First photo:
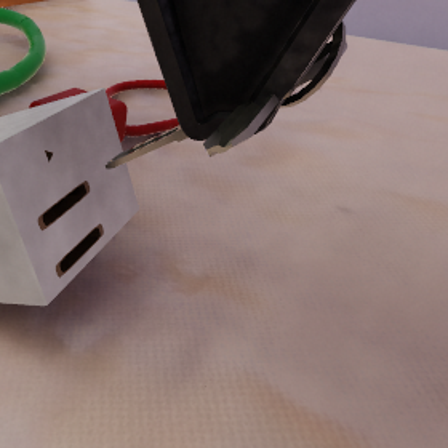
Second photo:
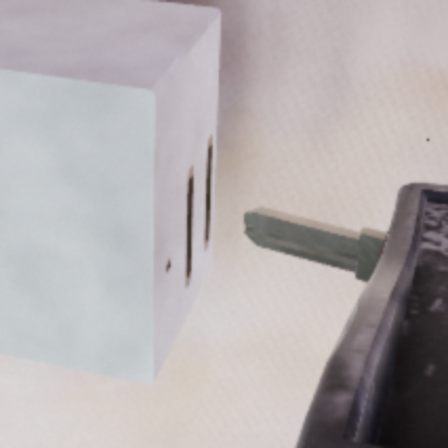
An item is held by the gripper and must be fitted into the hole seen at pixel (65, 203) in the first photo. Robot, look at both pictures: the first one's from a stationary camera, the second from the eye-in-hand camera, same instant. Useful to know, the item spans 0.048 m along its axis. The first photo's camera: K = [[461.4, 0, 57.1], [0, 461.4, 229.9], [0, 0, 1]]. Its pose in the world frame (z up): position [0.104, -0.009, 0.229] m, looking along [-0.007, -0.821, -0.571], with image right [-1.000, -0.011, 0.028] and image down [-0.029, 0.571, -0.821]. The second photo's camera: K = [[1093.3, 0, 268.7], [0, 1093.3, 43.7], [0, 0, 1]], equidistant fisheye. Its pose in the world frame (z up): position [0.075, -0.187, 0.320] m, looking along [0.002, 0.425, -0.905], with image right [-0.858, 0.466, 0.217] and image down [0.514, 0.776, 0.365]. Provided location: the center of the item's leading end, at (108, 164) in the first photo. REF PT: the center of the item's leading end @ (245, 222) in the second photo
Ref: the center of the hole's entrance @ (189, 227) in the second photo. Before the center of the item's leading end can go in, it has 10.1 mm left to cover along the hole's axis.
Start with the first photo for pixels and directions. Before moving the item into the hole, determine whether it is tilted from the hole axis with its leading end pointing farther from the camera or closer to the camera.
Farther
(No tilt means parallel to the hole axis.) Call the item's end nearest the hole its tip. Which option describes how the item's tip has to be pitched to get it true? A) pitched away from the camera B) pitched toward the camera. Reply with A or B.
B
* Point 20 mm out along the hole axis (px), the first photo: (145, 195)
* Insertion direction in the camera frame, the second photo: [-0.98, -0.12, 0.18]
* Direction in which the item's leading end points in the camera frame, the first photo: [-0.70, 0.25, 0.67]
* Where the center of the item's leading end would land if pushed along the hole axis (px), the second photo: (180, 212)
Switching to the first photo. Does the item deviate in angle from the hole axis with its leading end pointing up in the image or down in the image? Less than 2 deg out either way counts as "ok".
Down
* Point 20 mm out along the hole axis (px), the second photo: (315, 247)
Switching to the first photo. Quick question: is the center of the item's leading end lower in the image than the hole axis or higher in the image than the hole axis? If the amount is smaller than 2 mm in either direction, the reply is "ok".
Higher
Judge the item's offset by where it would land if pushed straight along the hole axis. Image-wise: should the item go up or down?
Down
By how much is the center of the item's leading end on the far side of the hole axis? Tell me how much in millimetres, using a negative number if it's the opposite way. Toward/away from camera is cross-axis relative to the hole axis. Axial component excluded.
3.8
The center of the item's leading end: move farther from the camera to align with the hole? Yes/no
No
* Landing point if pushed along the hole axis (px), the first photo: (71, 170)
